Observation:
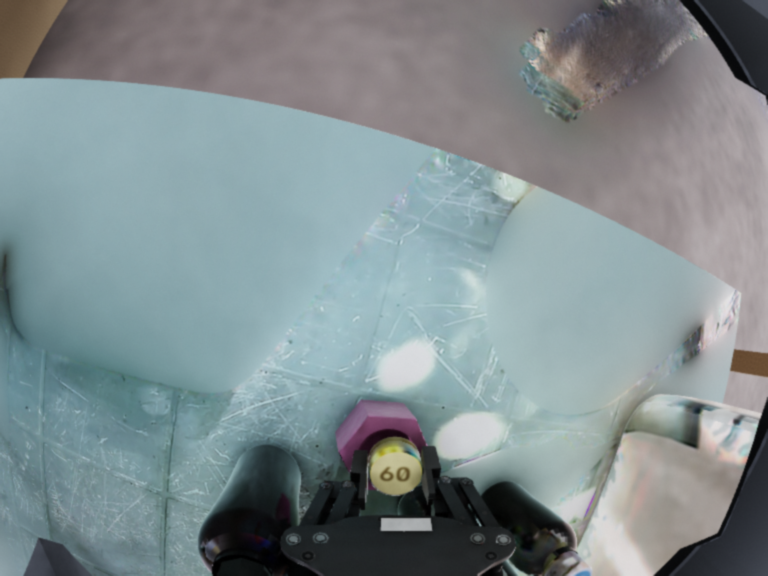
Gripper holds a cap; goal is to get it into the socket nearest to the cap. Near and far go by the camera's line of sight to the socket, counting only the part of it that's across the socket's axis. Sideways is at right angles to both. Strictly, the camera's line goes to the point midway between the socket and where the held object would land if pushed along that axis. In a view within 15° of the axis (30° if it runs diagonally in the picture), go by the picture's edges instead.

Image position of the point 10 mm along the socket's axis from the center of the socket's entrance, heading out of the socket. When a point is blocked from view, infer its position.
(390, 463)

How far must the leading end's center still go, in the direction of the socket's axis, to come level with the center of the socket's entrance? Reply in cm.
0.55 cm

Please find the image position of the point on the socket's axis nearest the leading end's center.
(388, 459)

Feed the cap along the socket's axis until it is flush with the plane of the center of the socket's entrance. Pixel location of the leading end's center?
(392, 455)

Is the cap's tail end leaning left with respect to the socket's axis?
Yes

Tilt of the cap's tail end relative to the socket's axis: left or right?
Left

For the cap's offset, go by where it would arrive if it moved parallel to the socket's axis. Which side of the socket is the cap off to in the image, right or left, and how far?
Right, 2.9 mm
